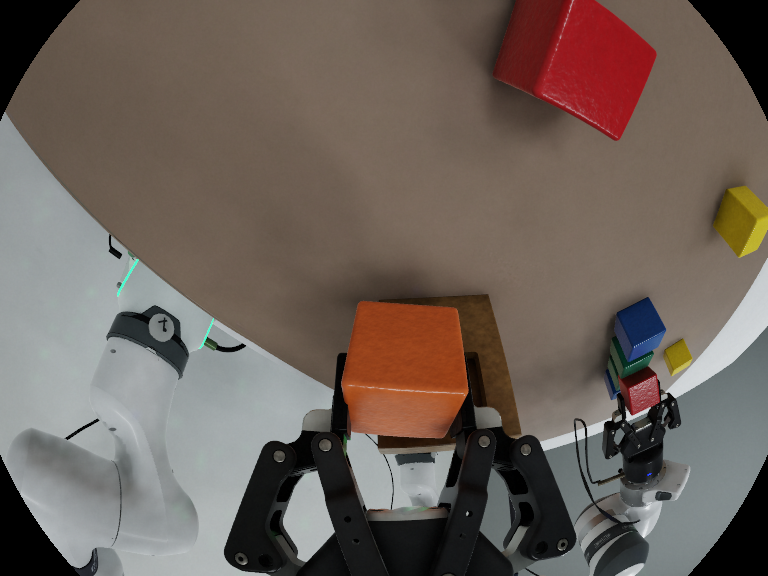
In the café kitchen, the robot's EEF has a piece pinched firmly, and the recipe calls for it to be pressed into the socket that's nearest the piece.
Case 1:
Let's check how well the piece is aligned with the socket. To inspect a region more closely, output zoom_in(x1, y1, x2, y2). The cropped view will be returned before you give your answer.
zoom_in(230, 236, 570, 576)
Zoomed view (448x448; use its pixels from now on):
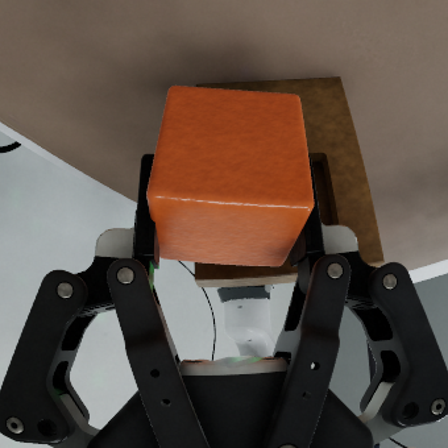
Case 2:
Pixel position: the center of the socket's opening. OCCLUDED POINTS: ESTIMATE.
(285, 199)
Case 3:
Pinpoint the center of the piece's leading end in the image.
(223, 212)
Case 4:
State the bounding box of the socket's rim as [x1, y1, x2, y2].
[232, 151, 341, 251]
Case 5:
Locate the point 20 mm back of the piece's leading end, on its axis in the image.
(227, 187)
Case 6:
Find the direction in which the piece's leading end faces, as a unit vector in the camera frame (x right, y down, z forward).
[-0.03, 0.77, 0.63]
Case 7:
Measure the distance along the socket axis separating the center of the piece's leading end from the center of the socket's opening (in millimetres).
27.1
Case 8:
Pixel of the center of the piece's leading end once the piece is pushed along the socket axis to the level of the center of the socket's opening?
(224, 231)
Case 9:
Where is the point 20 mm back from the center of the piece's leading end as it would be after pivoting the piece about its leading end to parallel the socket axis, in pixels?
(222, 194)
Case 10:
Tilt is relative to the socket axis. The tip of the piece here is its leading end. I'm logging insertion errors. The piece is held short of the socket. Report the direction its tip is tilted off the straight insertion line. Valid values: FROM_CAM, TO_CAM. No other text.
TO_CAM
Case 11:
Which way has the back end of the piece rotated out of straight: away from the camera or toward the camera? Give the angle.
Away from the camera, 10°
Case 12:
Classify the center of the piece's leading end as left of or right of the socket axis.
Left
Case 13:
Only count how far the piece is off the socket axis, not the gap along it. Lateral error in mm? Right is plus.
-27.0 mm
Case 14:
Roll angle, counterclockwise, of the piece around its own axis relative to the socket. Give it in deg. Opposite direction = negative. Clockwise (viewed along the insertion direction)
-5
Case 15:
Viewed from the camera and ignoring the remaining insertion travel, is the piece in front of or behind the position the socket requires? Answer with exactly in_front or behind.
in_front
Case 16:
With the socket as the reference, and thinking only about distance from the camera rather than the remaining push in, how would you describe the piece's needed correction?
Further from the camera
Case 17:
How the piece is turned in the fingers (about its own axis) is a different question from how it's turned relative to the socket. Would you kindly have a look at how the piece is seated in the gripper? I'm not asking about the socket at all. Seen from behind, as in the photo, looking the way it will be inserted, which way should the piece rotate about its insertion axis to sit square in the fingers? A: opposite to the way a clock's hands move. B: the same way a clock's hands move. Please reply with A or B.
A
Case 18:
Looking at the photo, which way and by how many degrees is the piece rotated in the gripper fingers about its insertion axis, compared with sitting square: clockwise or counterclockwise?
clockwise, 5°
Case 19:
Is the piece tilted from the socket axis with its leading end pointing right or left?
Left
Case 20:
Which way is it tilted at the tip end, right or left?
left
